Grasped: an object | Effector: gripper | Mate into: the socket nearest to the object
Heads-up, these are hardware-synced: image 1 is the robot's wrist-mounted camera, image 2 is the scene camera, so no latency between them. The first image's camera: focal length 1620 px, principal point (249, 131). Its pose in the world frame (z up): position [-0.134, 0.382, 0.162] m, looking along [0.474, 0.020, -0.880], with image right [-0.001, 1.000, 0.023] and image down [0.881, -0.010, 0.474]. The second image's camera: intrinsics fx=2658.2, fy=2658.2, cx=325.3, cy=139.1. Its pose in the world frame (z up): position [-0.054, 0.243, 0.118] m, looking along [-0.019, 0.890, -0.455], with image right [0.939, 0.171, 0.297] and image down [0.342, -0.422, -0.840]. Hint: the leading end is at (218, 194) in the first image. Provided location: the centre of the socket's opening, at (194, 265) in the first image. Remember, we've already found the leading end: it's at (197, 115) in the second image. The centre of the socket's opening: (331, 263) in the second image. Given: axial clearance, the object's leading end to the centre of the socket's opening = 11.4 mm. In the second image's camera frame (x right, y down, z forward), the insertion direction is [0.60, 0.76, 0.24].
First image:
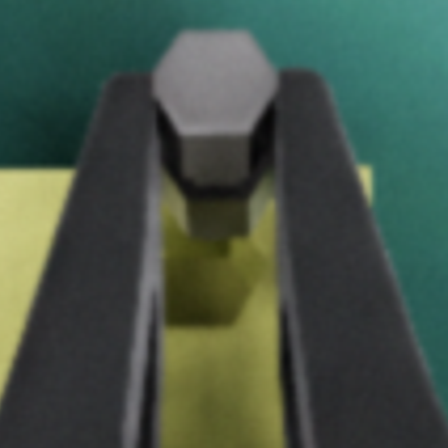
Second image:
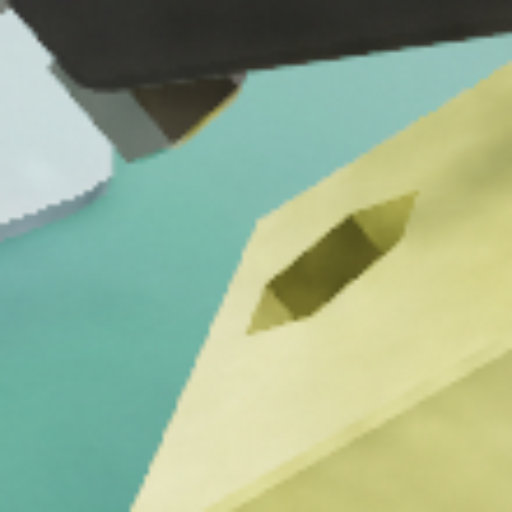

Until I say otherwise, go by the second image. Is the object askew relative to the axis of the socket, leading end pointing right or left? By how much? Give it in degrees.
right, 0.7 deg

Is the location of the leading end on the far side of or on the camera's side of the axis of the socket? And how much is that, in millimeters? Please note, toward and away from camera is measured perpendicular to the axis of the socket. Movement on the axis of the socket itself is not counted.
far side, 2.7 mm
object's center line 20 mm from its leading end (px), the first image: (214, 77)
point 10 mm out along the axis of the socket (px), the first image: (192, 220)
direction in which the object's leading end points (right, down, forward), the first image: [0.00, 0.46, 0.89]
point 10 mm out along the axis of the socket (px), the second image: (227, 134)
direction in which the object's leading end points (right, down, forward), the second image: [0.61, 0.75, 0.25]
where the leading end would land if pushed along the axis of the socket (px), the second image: (315, 260)
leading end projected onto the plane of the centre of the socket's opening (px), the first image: (218, 247)
